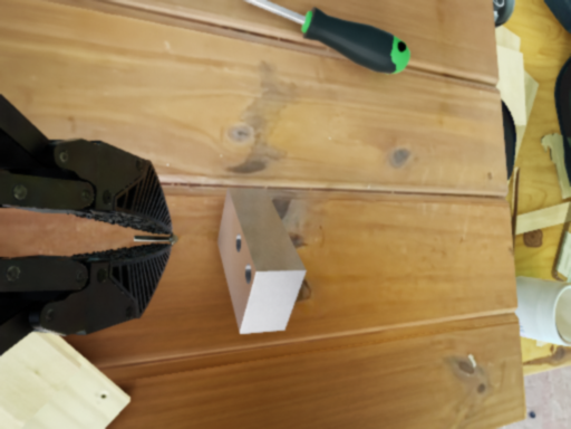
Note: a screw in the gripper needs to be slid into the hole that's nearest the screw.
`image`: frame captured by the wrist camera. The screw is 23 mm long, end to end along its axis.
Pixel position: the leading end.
x=178, y=239

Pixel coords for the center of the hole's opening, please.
x=238, y=243

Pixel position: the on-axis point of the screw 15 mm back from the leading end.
x=149, y=238

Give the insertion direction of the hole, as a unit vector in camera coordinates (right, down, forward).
[0.92, 0.04, 0.38]

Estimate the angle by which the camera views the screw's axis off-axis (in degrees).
85.1

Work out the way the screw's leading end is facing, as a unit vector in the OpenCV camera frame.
[0.93, 0.04, 0.36]

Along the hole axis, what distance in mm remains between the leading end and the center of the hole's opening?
33.7 mm

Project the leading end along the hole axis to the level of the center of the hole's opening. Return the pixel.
x=237, y=239

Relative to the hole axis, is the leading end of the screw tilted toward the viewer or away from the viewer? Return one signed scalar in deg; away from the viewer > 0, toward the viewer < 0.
-1.4

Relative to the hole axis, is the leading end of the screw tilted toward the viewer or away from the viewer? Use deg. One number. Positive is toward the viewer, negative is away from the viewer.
1.4

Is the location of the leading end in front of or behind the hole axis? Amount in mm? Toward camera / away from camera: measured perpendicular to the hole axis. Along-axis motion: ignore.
Unclear from this view: probably between 1.0 mm behind and 12.0 mm behind. I'd look again from closer, or from another side.
